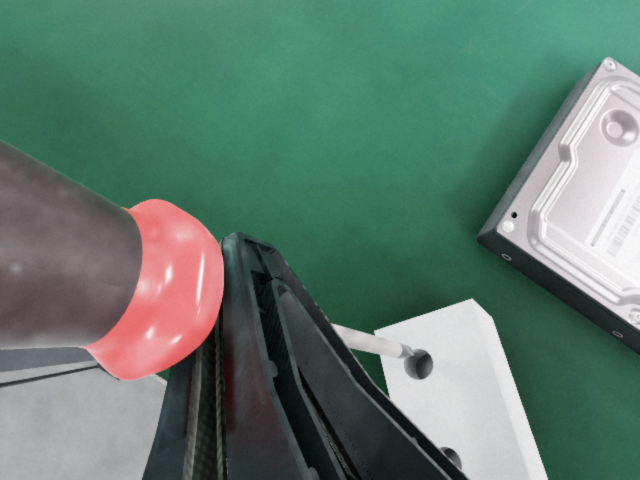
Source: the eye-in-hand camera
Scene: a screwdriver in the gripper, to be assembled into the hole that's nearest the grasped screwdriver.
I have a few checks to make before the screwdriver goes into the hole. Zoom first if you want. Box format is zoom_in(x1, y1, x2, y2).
zoom_in(380, 310, 480, 410)
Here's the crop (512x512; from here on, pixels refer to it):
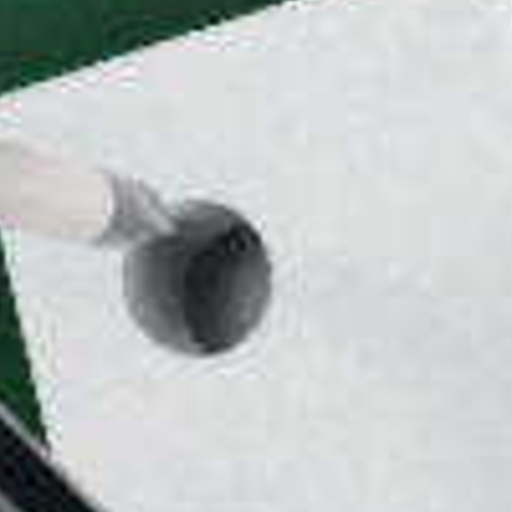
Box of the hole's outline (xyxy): [121, 199, 272, 357]
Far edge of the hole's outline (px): [126, 249]
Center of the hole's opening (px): [196, 277]
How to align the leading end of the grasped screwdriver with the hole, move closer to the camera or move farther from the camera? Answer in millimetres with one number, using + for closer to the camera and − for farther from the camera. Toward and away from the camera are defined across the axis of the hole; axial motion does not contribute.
-3
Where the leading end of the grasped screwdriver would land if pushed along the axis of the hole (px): [243, 258]
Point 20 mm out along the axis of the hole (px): [94, 239]
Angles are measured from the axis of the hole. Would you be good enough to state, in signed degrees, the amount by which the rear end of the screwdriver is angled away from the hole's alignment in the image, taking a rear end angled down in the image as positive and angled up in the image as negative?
+3°
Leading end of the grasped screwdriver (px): [163, 225]
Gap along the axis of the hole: 17 mm
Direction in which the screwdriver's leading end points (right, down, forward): [0.51, 0.28, 0.81]
